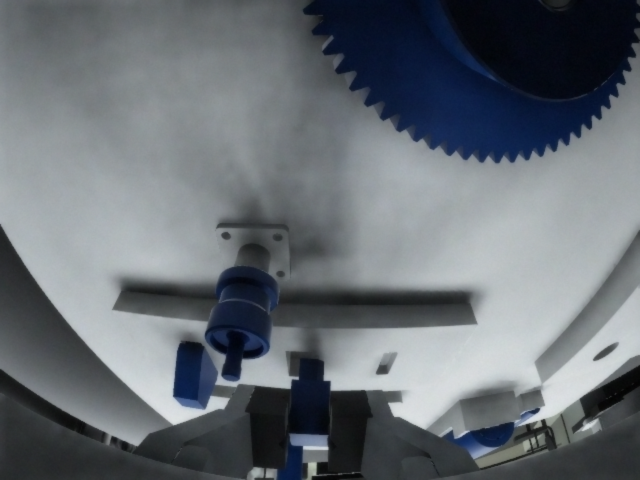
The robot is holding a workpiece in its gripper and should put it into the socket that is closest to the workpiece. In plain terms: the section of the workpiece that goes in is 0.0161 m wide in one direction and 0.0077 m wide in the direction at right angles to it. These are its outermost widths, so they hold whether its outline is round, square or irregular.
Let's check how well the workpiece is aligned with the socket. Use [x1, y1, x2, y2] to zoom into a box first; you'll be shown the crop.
[220, 300, 380, 460]
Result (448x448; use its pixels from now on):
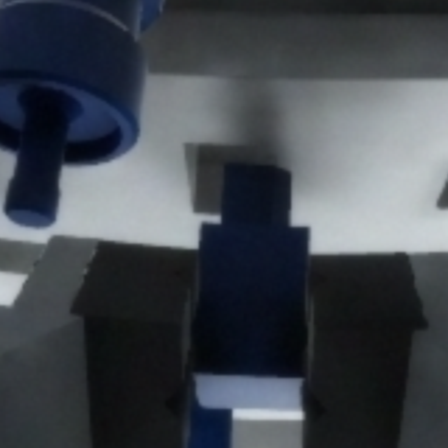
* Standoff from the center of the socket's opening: 1.1 mm
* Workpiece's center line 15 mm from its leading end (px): (253, 308)
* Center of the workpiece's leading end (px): (258, 192)
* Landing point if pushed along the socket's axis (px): (258, 184)
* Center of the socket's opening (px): (231, 183)
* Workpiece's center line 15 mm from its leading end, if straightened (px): (255, 307)
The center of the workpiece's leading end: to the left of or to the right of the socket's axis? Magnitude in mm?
3.2 mm right
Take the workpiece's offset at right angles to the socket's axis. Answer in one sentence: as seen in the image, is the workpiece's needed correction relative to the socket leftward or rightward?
Its needed correction is leftward.
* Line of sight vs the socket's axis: 64°
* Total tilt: 2°
